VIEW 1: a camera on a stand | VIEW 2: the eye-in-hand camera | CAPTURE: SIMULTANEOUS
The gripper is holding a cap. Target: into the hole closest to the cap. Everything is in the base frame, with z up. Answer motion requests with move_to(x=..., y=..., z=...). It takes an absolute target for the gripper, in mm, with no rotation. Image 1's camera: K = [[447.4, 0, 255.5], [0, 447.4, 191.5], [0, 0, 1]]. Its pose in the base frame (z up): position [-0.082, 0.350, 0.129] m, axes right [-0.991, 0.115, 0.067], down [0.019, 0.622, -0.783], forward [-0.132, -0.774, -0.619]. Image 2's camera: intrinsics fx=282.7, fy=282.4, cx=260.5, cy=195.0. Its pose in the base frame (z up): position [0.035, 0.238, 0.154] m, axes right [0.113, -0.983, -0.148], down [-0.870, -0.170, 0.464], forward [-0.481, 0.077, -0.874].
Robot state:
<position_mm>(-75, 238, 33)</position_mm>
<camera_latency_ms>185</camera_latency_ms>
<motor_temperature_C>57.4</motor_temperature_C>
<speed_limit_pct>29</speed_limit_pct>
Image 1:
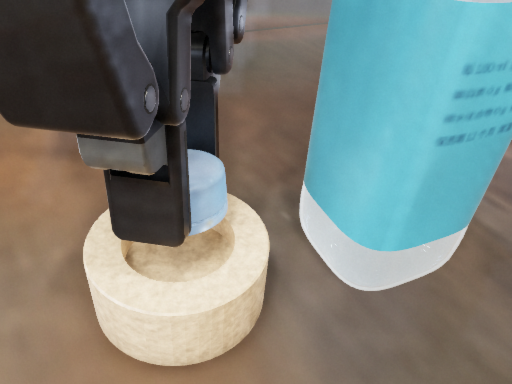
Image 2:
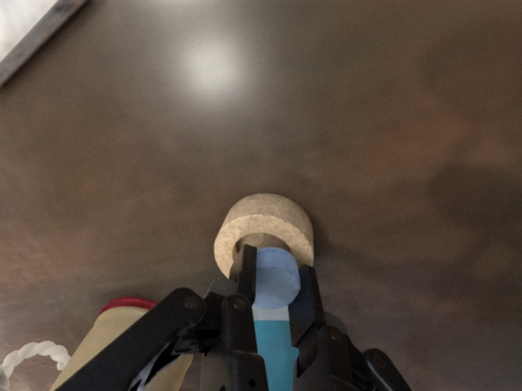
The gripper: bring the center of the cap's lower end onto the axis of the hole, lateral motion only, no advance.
move_to(x=-74, y=243, z=33)
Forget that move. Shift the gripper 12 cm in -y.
move_to(x=-75, y=118, z=33)
